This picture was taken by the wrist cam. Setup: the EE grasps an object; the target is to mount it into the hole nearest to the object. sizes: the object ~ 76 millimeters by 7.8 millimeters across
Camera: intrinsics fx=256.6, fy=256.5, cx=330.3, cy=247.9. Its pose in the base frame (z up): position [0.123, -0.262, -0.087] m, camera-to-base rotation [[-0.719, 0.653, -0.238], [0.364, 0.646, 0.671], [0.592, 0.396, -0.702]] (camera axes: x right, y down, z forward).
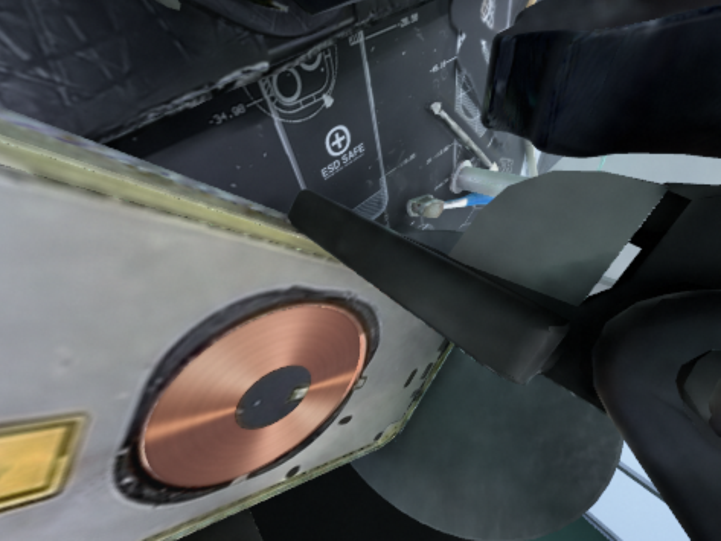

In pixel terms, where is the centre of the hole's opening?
[426, 365]
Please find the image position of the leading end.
[430, 365]
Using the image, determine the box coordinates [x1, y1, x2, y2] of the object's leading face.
[392, 300, 473, 427]
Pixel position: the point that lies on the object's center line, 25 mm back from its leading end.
[396, 370]
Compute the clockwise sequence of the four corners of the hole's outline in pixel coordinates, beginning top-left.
[461, 280], [486, 292], [391, 447], [372, 429]
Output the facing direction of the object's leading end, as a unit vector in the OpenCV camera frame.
[0.73, 0.23, 0.65]
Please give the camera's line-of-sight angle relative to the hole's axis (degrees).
16
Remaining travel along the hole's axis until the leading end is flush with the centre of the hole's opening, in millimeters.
2.7 mm
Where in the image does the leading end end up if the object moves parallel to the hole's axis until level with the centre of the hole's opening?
[431, 364]
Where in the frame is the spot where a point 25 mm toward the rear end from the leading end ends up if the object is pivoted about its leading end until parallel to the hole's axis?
[418, 382]
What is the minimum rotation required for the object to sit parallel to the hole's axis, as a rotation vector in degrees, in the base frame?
[-16, -9, -5]
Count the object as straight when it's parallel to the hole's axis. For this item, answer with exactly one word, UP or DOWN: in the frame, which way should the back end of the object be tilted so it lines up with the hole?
DOWN
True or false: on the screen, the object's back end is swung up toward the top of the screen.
True
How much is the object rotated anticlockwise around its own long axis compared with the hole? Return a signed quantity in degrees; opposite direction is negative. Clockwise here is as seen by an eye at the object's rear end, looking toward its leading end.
-1
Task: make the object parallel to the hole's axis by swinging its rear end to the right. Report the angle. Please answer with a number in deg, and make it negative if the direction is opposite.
18
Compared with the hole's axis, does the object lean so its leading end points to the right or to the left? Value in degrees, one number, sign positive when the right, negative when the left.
18
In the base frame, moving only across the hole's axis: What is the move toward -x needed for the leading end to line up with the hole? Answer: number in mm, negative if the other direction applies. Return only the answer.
-1.5
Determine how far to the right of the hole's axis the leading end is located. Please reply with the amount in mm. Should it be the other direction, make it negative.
2.0
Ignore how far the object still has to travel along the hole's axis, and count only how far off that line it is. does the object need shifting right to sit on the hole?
no
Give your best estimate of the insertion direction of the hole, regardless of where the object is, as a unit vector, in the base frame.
[-0.44, 0.86, -0.25]
